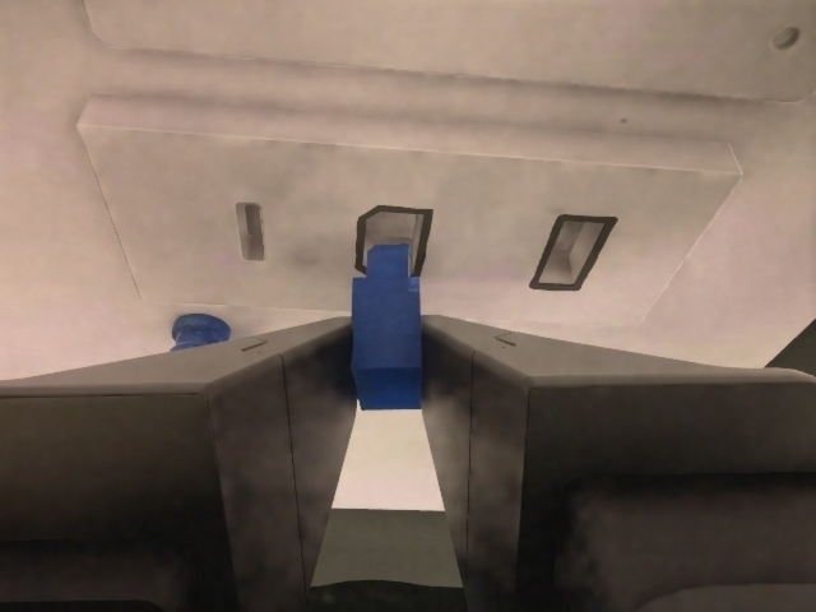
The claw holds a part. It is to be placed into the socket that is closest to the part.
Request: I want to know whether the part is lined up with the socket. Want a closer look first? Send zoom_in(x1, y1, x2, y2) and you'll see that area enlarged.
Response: zoom_in(210, 160, 520, 470)
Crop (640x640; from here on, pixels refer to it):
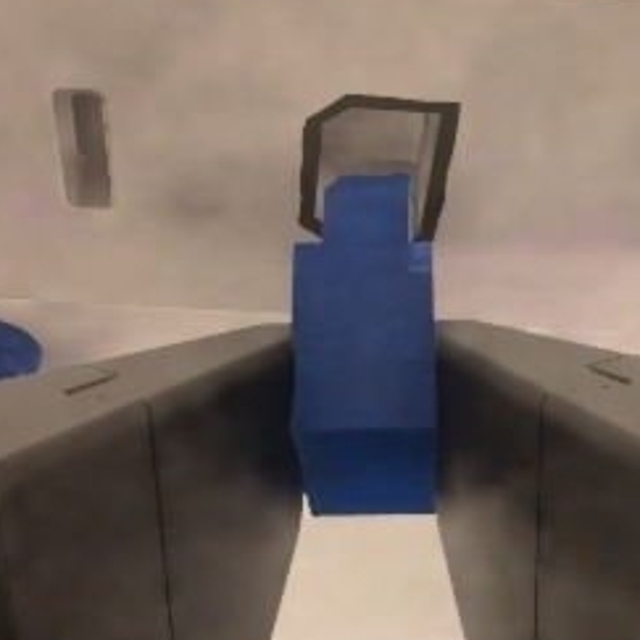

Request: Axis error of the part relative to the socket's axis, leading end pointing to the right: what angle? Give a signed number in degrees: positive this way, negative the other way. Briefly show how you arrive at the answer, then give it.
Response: Leading end at (370, 222)
20 mm back along its center line: (368, 410)
If it were straight, that would be at (368, 397)
The difference has a component of 0.2 px to the left
At about 11.18 px/mm, that's 0.2 / 11.18 = 0.0 mm
Its tail end leans asin(0.0 / 20) = 0° that way
=> 0

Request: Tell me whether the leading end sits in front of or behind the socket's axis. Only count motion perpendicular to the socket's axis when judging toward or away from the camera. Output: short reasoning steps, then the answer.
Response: Leading end at (370, 222), socket at (374, 178)
Gap along the axis ≈ 4.1 mm
Pushed straight in, it lands at (370, 189)
Its miss has a component of 11.2 px away from the viewer
Scale that way ≈ 6.57 px/mm
Offset = 11.2 / 6.57 = 1.7 mm
=> Behind

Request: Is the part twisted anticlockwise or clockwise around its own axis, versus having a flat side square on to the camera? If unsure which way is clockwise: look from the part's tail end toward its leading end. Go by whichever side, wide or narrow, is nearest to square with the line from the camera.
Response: Anticlockwise

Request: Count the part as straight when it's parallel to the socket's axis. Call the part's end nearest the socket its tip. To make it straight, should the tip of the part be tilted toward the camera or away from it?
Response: The tip should be tilted 7° away from the camera.

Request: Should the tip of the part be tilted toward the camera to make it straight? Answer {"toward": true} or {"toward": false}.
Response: {"toward": false}

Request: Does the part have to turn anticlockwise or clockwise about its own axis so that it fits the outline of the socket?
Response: Clockwise

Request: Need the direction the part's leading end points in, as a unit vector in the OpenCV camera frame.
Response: [0.00, -0.88, 0.48]
